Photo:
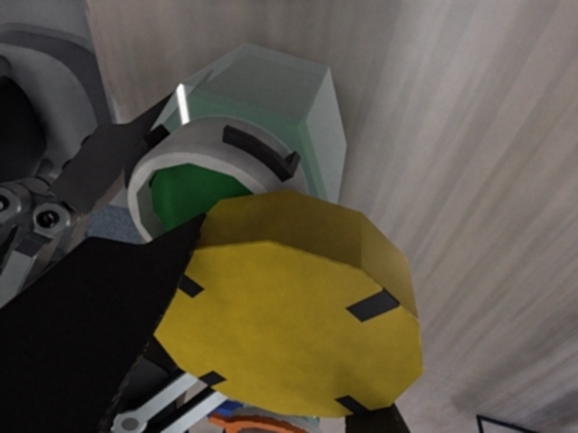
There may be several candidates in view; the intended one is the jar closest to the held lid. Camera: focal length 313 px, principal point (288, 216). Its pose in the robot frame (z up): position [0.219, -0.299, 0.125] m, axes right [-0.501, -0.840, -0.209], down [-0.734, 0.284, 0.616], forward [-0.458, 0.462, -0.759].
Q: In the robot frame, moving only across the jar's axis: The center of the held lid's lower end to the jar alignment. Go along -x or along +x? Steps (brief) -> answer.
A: Move right ≈ -26.2 mm, along [-0.77, -0.64, 0.00]
Move to the far side ≈ -7.0 mm, along [-0.64, 0.77, 0.00]
x: -26.2 × -0.77 + -7.0 × -0.64 = 24.7 mm
So: +x

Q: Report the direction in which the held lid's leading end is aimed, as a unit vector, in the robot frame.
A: [-0.05, 0.06, -1.00]

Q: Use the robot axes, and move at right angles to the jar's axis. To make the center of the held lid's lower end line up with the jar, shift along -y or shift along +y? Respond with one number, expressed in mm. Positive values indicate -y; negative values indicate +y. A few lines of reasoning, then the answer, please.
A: Move right ≈ -26.2 mm, along [-0.77, -0.64, 0.00]
Move to the far side ≈ -7.0 mm, along [-0.64, 0.77, 0.00]
y: -26.2 × -0.64 + -7.0 × 0.77 = 11.4 mm
So: -11.4

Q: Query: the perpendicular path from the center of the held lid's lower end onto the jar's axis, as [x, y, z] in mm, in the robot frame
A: [24.6, 11.3, 0.0]

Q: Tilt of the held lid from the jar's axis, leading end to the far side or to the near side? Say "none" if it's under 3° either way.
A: far side

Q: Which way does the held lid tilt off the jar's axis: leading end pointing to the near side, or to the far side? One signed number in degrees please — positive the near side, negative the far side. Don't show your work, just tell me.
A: -4

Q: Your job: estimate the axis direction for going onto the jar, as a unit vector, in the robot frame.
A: [0.00, 0.00, -1.00]

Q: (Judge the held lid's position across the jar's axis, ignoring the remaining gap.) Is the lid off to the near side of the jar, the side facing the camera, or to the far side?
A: far

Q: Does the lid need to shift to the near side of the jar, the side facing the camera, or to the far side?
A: near
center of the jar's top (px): (208, 230)
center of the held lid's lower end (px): (290, 289)
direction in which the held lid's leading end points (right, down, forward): [0.19, -0.56, 0.81]
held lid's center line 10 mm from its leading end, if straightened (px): (282, 322)
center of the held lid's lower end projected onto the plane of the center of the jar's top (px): (292, 283)
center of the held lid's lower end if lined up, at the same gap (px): (204, 236)
